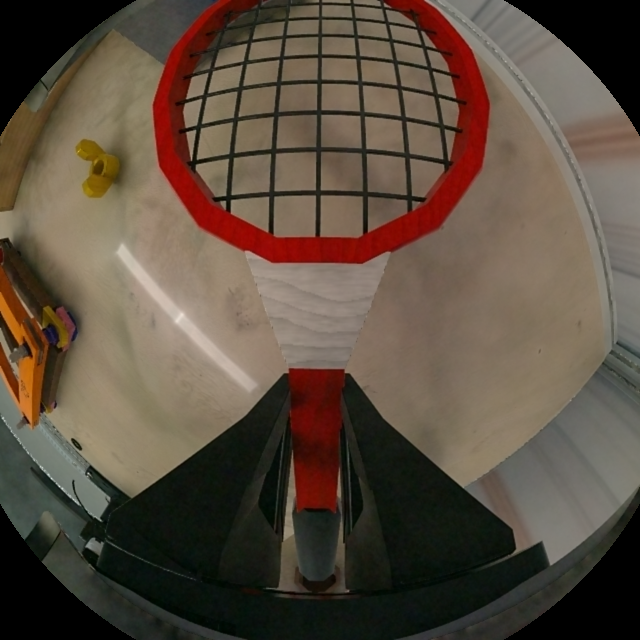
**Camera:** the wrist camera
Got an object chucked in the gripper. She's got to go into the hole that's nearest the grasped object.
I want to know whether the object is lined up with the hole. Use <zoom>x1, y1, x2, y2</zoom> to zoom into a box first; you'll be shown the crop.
<zoom>260, 510, 360, 610</zoom>
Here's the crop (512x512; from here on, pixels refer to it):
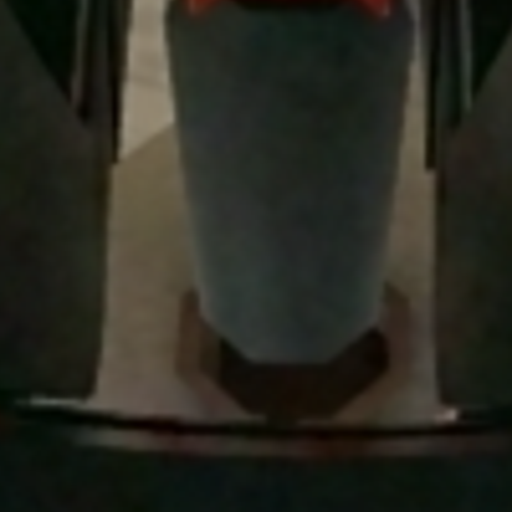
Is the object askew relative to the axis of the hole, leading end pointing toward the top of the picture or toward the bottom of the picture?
down
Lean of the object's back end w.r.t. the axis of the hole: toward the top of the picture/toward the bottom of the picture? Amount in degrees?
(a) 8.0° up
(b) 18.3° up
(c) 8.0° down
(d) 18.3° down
a
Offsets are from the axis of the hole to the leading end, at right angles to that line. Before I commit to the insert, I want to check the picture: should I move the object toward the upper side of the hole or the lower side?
Move it toward the lower side in the picture.
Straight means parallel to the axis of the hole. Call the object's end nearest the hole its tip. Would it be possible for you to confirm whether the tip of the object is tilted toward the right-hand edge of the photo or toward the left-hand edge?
It is tilted toward the left-hand edge.
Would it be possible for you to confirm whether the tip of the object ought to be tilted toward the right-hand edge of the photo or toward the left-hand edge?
It ought to be tilted toward the right-hand edge.
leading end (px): (290, 293)
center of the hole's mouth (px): (293, 339)
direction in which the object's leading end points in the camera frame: [-0.01, 0.98, 0.21]
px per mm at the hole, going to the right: 7.2
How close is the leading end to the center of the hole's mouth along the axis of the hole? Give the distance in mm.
Can't tell exactly when looking along the axis: roughly 0 to 11 mm. A side view would help.
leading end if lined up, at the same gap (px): (291, 332)
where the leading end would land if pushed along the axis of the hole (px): (293, 301)
